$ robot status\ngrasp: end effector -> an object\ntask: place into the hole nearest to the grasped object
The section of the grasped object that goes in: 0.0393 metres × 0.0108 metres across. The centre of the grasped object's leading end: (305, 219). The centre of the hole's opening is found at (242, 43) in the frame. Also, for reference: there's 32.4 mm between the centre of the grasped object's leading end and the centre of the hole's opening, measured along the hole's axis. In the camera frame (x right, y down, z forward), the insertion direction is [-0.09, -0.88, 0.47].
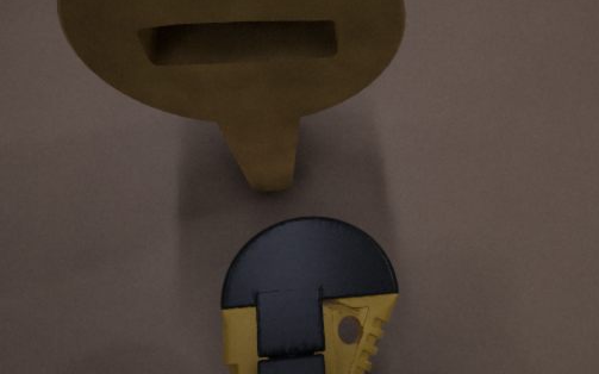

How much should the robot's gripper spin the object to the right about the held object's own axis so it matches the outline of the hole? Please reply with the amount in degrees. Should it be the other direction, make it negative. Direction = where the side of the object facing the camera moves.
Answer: -1

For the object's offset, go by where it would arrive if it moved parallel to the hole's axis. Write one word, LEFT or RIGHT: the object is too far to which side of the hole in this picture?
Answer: RIGHT

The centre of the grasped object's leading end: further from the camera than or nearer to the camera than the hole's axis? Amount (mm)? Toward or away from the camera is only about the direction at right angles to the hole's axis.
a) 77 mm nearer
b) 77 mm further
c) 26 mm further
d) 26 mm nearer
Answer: c

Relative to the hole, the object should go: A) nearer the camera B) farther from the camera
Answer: A

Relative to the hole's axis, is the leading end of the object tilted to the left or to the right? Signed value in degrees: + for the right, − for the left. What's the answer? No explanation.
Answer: -1

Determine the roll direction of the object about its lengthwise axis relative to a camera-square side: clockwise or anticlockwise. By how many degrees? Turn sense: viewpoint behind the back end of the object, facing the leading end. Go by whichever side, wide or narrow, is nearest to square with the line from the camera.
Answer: 1° clockwise

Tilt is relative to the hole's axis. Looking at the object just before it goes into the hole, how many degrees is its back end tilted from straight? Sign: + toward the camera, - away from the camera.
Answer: -6°

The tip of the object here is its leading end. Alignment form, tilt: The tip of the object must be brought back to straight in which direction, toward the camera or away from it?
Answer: The tip must be brought back 6° away from the camera.
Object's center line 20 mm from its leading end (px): (311, 307)
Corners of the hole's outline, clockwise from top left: (132, 26), (339, 17), (337, 57), (152, 67)
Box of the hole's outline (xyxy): [132, 17, 339, 67]
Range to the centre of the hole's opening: 11.8 cm
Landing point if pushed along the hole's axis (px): (298, 104)
